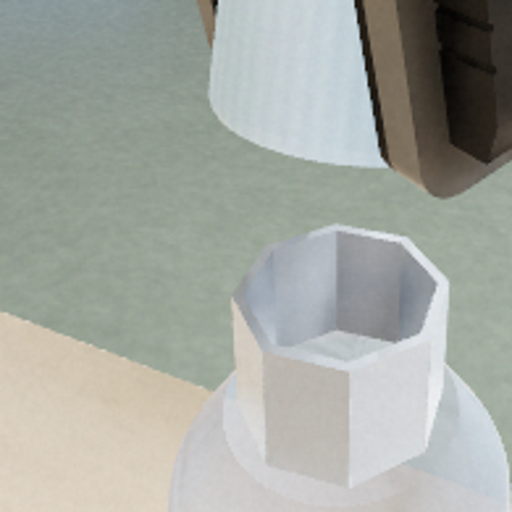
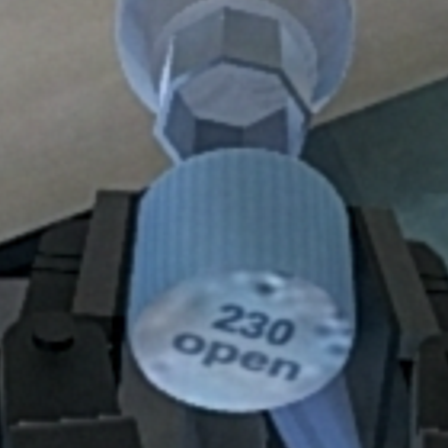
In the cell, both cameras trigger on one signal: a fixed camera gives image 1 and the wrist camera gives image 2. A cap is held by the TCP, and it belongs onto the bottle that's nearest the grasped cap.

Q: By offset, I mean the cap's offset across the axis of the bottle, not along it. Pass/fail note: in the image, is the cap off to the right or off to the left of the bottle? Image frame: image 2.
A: Off to the right

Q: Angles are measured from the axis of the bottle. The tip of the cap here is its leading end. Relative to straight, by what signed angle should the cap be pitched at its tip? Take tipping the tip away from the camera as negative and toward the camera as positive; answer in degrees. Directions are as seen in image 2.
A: -8°

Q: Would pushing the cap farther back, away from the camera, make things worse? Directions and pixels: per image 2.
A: Yes
